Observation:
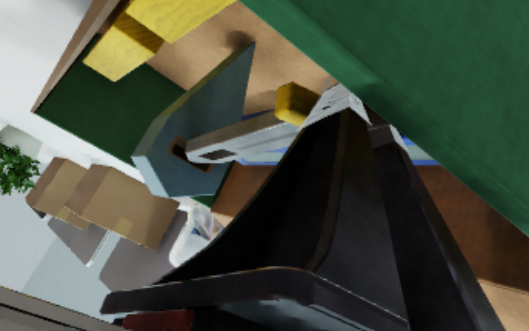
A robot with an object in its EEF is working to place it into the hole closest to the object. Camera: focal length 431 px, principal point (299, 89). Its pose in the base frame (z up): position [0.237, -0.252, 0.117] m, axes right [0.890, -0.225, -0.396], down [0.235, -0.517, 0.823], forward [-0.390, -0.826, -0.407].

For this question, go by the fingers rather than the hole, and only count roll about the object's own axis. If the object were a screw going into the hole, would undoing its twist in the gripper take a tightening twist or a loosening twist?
It would take a tightening twist of 14 degrees.
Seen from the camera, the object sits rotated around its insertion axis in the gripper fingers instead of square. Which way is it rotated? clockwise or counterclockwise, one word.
counterclockwise
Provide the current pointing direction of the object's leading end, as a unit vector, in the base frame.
[-0.81, -0.55, 0.19]
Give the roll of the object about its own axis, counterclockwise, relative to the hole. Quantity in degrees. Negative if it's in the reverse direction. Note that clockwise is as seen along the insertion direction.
15
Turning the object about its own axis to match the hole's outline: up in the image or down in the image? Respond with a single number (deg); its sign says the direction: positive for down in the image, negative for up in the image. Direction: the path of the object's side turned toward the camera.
-15
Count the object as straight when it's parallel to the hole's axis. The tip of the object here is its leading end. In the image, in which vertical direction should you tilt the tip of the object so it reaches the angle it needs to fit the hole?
Up
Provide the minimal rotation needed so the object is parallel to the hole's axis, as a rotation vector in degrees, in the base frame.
[7, -9, 4]
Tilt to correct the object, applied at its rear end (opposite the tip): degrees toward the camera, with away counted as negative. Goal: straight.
9°
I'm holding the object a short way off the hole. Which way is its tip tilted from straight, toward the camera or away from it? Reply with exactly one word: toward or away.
toward
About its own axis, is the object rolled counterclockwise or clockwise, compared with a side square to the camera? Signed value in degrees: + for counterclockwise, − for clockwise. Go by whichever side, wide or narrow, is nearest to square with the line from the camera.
-29
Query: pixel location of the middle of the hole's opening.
(192, 155)
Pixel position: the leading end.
(193, 155)
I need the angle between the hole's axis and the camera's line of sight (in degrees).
20°
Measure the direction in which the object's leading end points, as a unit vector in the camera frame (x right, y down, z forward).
[-0.67, 0.25, 0.69]
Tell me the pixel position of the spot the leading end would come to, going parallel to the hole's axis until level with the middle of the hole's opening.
(191, 155)
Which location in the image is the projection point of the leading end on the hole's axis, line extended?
(194, 155)
